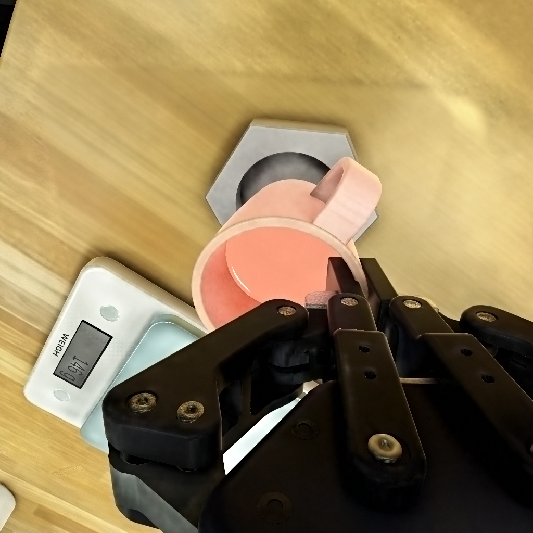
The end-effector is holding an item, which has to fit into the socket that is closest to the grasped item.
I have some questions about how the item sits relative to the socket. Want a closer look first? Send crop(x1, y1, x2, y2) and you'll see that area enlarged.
crop(170, 90, 380, 300)
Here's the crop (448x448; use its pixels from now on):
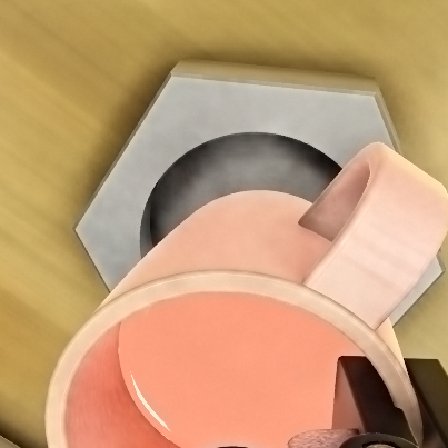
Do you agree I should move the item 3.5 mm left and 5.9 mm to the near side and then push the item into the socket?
Yes. It's already straight, so go ahead.
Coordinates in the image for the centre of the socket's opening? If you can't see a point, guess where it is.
(255, 250)
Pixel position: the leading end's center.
(262, 287)
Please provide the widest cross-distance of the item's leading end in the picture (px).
204 px
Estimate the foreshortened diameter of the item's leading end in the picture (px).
187 px
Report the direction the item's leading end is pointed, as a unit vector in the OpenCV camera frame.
[0.14, -0.49, 0.86]
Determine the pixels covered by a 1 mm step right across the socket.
4.3
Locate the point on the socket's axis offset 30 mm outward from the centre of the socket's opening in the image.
(241, 304)
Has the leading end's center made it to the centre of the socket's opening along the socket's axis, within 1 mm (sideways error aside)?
no
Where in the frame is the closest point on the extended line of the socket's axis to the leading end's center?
(252, 260)
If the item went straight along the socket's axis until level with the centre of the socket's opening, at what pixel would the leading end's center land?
(264, 276)
